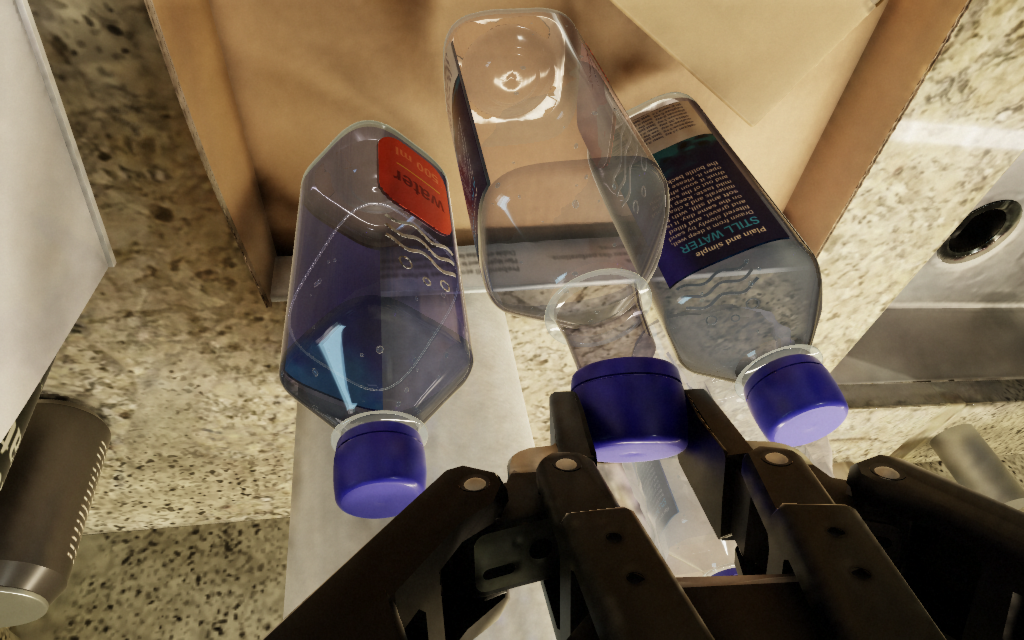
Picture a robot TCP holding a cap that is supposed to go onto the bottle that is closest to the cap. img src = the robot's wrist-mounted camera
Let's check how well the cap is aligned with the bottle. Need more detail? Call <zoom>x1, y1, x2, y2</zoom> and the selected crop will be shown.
<zoom>520, 260, 740, 480</zoom>
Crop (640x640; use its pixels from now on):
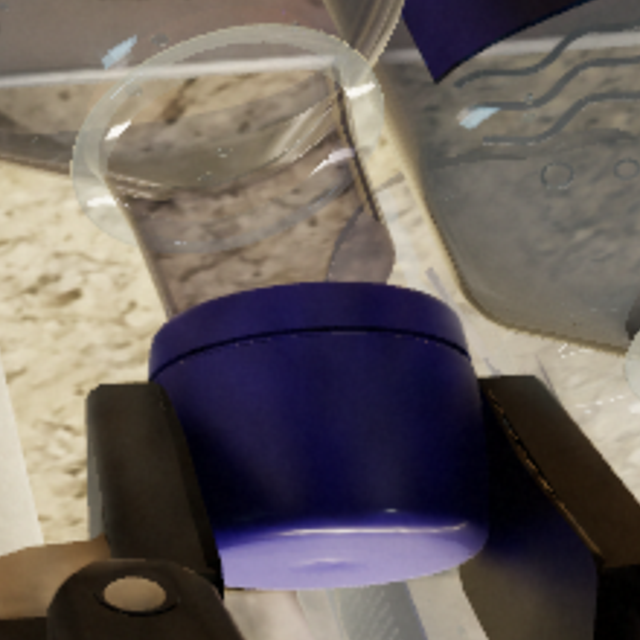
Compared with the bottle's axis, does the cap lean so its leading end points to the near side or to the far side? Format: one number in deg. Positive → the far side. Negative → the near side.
-15
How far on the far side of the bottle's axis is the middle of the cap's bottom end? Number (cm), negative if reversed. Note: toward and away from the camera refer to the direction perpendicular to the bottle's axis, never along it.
-0.02
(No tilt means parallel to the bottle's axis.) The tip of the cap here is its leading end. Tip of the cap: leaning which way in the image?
Right
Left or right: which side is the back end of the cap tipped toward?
Left
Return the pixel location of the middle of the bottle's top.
x=280, y=285
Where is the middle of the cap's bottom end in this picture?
x=303, y=331
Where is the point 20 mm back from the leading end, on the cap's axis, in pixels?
x=324, y=543
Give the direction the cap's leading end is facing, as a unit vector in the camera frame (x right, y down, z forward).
[-0.02, -0.92, 0.40]
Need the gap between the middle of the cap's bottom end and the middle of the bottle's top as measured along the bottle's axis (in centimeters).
0.61 cm
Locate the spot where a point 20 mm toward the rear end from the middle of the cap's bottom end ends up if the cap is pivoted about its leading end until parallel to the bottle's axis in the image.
x=371, y=512
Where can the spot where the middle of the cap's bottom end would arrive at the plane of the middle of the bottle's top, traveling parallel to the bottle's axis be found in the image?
x=284, y=281
